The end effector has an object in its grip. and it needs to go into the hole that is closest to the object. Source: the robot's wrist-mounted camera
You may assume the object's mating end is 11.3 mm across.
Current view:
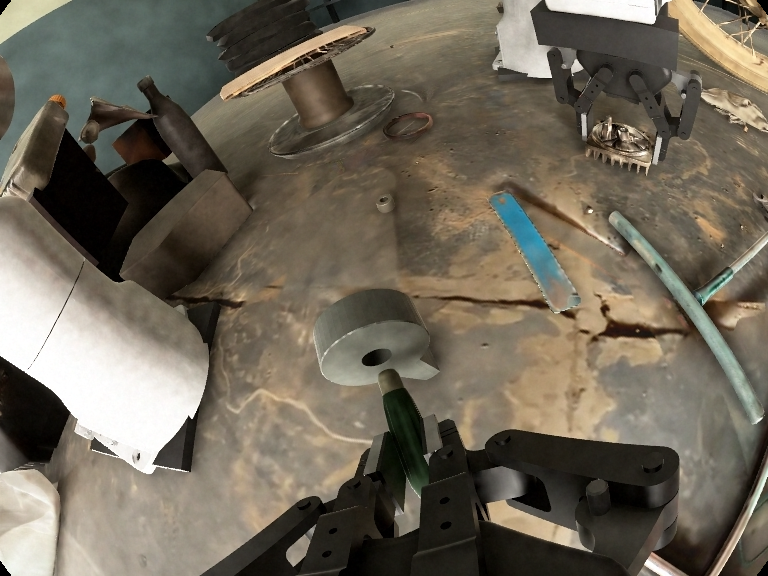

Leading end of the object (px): [385, 370]
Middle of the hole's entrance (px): [376, 357]
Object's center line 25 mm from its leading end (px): [403, 417]
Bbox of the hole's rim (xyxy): [361, 348, 391, 366]
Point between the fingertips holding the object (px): [413, 448]
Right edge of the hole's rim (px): [391, 352]
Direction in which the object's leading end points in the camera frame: [-0.32, -0.77, 0.55]
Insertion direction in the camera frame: [-0.30, -0.70, 0.65]
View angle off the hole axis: 60.6 deg
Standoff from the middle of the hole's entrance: 8 mm
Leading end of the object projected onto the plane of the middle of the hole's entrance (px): [381, 358]
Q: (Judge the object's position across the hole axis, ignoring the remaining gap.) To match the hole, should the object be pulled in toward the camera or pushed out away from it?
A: Pulled in
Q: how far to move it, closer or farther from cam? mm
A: closer, 2 mm
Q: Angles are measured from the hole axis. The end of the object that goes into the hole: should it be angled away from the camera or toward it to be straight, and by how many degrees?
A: Away from the camera, 7.3°
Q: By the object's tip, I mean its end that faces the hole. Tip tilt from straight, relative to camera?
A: 7.3° toward the camera.
